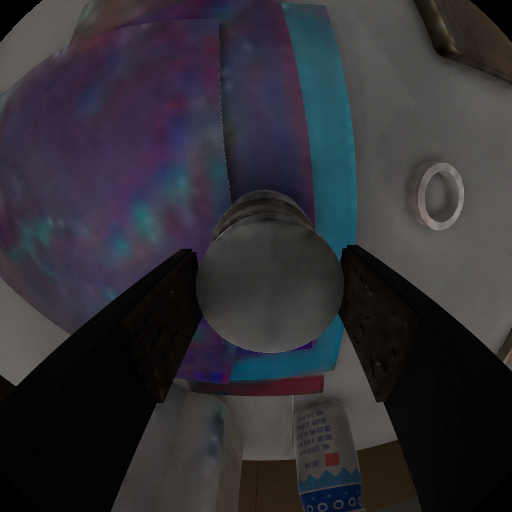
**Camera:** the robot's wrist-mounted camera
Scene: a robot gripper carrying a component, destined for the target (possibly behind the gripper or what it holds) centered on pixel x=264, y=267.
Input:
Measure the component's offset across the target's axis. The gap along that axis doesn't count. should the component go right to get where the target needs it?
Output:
no
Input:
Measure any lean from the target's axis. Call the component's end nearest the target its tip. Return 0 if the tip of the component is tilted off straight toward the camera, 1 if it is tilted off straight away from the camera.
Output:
1
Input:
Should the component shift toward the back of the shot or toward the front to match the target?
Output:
Toward the front
